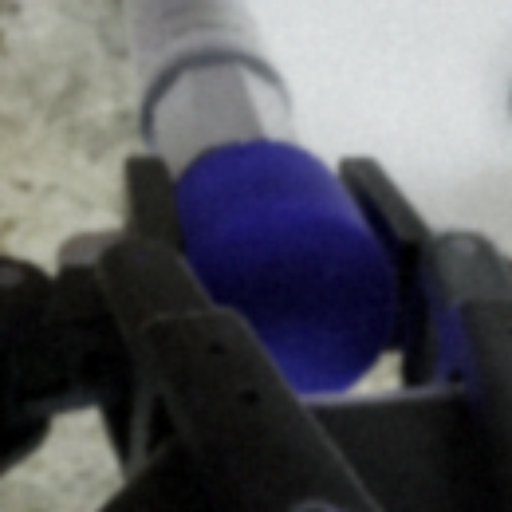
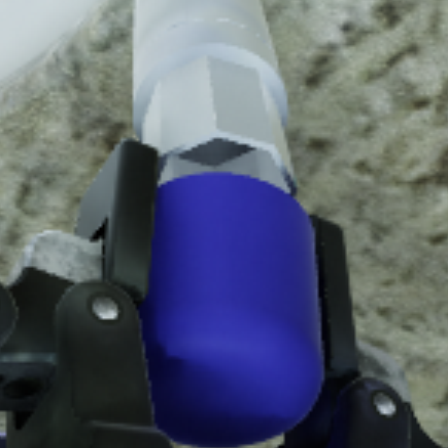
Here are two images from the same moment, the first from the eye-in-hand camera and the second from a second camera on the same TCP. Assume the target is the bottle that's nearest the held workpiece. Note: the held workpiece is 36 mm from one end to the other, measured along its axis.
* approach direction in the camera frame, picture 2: [-0.03, -0.58, 0.81]
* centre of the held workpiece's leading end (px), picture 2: [217, 242]
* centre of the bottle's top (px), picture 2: [221, 196]
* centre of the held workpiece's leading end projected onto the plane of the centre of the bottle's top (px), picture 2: [213, 204]
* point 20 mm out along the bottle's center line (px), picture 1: [258, 267]
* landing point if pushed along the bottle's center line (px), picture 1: [243, 194]
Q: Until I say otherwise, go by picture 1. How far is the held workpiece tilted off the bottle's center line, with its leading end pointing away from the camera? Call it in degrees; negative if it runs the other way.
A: +11
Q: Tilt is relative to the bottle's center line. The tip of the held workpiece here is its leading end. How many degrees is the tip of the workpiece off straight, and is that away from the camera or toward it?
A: 11°, away from the camera
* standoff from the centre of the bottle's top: 0.0126 m
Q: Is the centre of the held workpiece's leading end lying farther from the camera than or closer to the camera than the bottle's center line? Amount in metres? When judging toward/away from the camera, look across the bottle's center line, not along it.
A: closer, 0.0021 m
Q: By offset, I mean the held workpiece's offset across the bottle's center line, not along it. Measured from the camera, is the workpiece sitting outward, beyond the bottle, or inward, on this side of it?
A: Inward
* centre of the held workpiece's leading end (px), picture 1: [255, 232]
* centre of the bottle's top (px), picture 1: [240, 204]
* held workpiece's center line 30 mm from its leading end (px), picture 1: [288, 315]
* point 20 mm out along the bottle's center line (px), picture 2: [228, 258]
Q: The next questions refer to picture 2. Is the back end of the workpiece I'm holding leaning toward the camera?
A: No.
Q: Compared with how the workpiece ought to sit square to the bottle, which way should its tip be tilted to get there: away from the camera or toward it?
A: Away from the camera
